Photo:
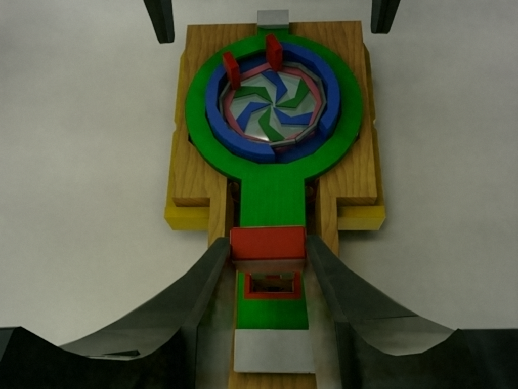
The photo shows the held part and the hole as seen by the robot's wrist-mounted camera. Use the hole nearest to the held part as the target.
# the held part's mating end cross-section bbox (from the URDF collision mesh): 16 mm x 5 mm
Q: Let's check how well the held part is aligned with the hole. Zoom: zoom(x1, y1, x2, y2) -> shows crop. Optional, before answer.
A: zoom(220, 210, 320, 310)
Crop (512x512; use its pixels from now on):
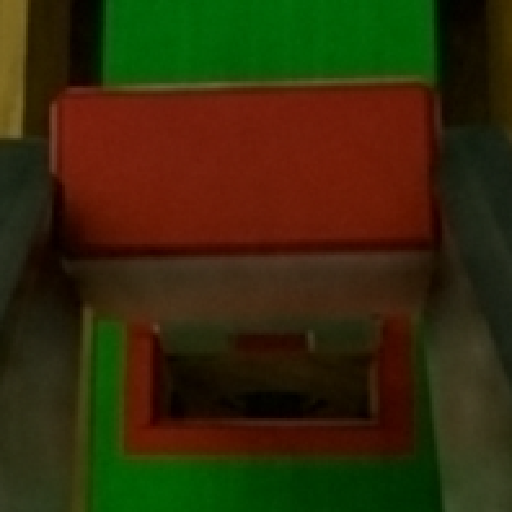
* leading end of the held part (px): x=273, y=328
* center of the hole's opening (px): x=268, y=380
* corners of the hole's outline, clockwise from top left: x=157, y=338, x=379, y=338, x=380, y=422, x=156, y=421
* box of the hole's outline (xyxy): [156, 338, 380, 422]
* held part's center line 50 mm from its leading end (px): x=247, y=174
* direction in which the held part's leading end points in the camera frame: [0.06, 0.33, 0.94]
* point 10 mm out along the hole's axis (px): x=265, y=351
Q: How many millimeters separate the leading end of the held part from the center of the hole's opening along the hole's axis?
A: Hard to tell when looking along the axis: about 0 to 18 mm. A side view would settle it.
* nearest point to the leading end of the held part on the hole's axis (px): x=266, y=360
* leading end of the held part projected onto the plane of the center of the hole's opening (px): x=275, y=349
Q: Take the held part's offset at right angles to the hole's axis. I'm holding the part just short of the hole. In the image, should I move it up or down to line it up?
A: down
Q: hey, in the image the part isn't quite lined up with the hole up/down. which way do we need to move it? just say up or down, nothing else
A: down
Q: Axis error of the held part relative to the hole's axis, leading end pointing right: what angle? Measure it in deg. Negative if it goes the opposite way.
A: 1
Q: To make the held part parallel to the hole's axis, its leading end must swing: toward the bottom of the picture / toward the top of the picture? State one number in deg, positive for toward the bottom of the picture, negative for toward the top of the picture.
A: 4
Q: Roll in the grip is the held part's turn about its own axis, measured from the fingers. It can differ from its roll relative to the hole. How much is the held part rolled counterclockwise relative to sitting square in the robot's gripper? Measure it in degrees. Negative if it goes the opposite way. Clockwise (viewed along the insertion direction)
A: 0
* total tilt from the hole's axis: 4°
